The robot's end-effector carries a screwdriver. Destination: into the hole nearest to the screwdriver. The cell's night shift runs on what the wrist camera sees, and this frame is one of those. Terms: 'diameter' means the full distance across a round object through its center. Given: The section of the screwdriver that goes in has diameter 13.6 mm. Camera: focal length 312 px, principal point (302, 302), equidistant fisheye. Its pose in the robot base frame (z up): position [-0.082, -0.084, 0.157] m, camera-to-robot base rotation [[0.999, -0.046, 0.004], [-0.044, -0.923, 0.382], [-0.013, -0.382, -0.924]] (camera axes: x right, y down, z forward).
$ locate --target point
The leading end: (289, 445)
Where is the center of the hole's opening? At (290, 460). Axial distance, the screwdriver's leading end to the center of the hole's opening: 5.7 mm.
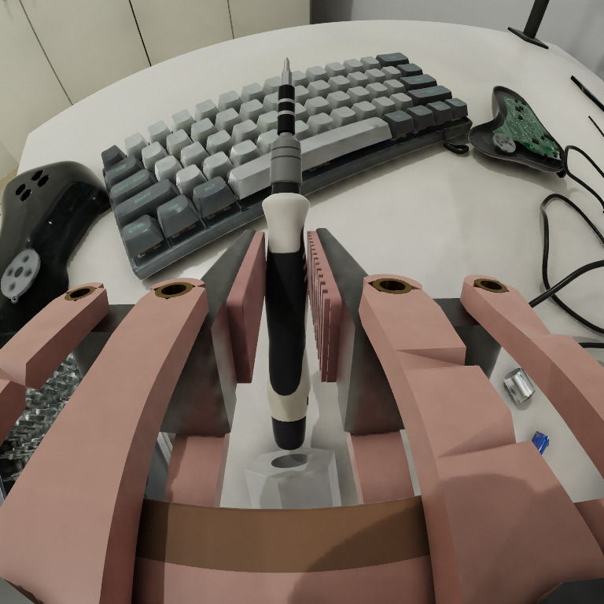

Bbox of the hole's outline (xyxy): [271, 453, 310, 468]
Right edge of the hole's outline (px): (311, 457)
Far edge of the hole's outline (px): (289, 454)
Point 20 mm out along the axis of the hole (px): (283, 413)
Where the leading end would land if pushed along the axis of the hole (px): (291, 458)
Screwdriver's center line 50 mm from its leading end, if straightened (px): (272, 322)
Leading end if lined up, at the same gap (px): (288, 447)
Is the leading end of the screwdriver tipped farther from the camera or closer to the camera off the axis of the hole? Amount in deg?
Farther, 16°
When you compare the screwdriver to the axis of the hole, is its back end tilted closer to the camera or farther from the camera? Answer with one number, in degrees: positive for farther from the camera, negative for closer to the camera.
-16
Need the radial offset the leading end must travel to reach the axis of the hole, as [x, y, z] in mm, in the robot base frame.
[-0.3, -0.5, 1.9]
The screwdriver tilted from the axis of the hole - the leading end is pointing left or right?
Left
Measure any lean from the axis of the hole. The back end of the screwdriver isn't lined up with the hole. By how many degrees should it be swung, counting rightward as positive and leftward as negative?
-6°
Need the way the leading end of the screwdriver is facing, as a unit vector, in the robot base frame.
[-0.04, -0.88, -0.48]
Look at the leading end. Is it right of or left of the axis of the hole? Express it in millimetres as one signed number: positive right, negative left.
0.5
